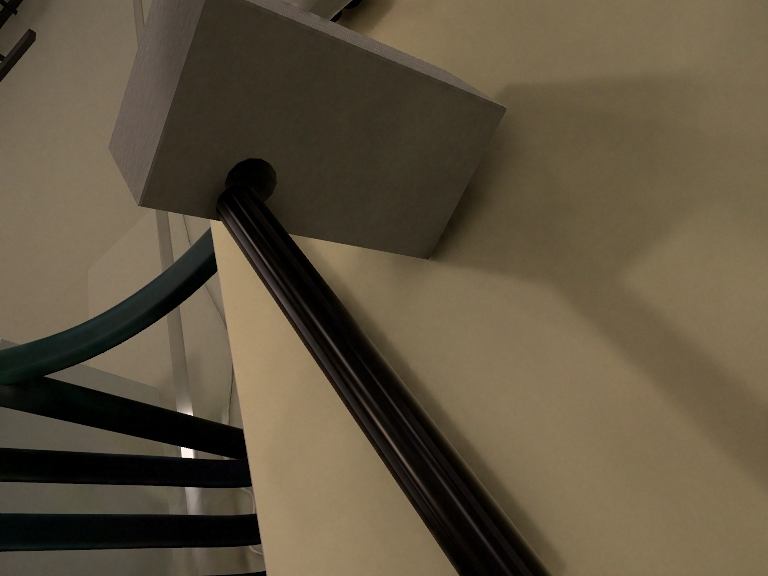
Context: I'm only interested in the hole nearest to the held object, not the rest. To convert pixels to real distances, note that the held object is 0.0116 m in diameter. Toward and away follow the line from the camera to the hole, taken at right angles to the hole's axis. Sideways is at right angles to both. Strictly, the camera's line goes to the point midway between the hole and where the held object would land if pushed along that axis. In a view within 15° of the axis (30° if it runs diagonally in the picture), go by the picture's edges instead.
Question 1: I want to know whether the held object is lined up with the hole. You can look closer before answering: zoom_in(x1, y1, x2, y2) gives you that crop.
zoom_in(150, 140, 330, 320)
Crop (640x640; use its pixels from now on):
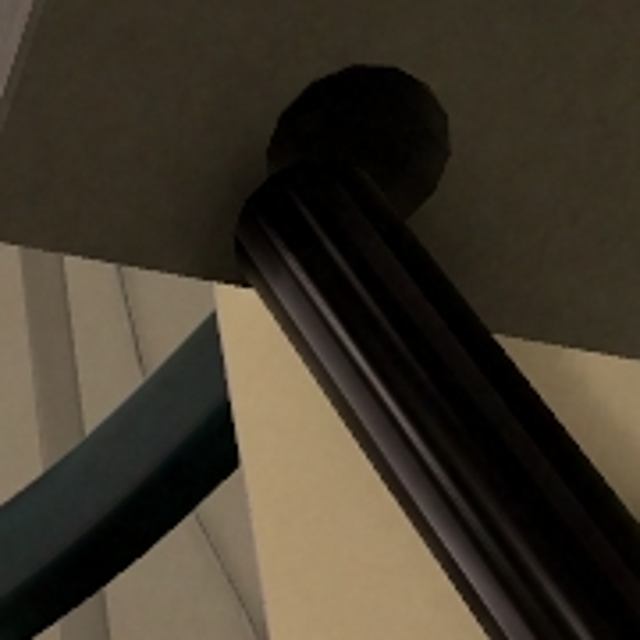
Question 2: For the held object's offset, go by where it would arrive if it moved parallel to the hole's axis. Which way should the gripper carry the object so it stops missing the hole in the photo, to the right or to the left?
It should carry it to the right.
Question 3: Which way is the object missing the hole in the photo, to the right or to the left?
It's missing it to the left.
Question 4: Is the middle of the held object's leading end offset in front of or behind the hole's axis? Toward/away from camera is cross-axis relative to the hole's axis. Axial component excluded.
behind
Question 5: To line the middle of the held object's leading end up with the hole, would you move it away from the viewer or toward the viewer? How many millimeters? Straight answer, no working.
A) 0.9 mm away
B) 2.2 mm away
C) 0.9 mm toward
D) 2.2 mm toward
D
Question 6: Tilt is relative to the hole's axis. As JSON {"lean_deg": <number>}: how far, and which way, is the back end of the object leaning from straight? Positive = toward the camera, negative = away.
{"lean_deg": -3}
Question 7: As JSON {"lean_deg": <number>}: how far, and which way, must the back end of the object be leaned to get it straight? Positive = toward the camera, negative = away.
{"lean_deg": 3}
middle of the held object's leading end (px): (310, 229)
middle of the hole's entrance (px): (359, 153)
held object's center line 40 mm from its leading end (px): (543, 552)
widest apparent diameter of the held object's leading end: 159 px
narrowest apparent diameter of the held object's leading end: 129 px
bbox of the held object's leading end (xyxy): [233, 159, 385, 298]
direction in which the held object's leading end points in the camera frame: [-0.50, -0.57, 0.65]
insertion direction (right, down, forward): [-0.48, -0.55, 0.69]
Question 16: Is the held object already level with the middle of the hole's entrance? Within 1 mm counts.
yes
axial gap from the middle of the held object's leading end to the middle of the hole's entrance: 0.9 mm
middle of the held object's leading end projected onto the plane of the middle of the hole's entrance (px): (306, 224)
